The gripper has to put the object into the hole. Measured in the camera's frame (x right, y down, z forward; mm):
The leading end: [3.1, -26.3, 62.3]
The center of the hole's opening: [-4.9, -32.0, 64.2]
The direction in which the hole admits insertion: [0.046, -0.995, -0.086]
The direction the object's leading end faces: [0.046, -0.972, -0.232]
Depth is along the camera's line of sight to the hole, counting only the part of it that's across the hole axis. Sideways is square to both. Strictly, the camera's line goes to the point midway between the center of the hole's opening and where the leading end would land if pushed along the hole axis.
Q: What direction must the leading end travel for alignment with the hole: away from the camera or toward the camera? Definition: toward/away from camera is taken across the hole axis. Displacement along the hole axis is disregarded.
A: Away

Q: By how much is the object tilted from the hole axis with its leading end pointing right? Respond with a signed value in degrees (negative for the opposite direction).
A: 0

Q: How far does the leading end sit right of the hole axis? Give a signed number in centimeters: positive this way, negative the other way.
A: 0.82

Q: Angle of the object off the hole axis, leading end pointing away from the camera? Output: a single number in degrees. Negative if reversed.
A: -8
